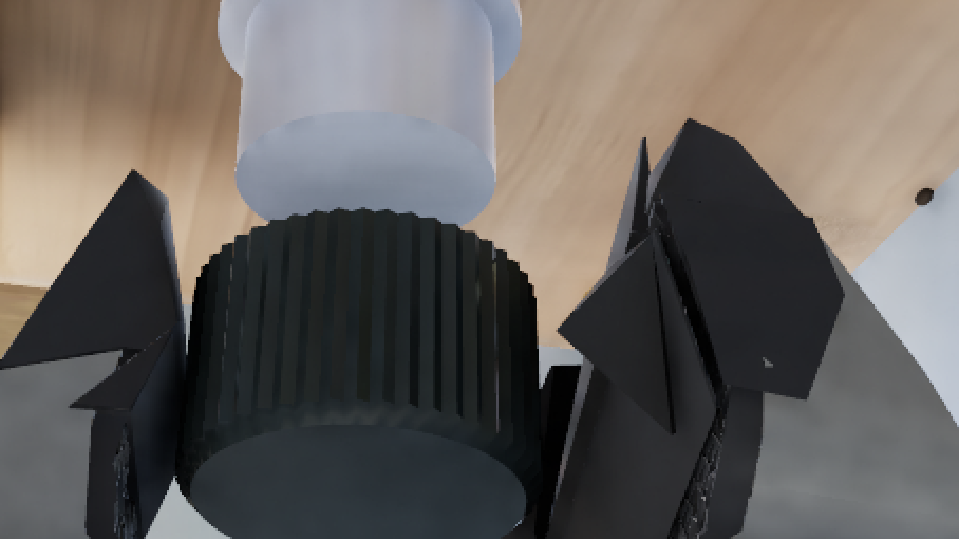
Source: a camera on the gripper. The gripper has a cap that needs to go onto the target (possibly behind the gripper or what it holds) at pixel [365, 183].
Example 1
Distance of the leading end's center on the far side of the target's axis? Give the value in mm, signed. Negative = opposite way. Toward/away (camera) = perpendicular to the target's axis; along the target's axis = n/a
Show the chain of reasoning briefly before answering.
Leading end at (364, 305), target at (365, 183)
Gap along the axis ≈ 16.2 mm
Pushed straight on, it lands at (368, 156)
Its miss has a component of 27.5 px toward the camera
Scale that way ≈ 5.36 px/mm
Offset = 27.5 / 5.36 = 5.1 mm
Answer: -5.1

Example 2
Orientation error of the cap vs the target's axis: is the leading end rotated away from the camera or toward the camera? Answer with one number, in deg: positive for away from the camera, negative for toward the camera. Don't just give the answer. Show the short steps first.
Leading end at (364, 305)
10 mm back along its center line: (361, 402)
If it were straight, that would be at (361, 406)
The difference has a component of 3.6 px toward the camera
At about 4.54 px/mm, that's 3.6 / 4.54 = 0.8 mm
Its tail end leans asin(0.8 / 10) = 5° that way, so its leading end points away from the camera
Answer: 5
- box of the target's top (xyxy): [234, 110, 496, 247]
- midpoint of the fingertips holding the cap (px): (365, 232)
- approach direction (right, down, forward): [0.04, -0.86, 0.51]
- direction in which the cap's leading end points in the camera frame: [0.04, -0.81, 0.58]
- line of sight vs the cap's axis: 59 degrees
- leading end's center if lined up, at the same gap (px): (360, 329)
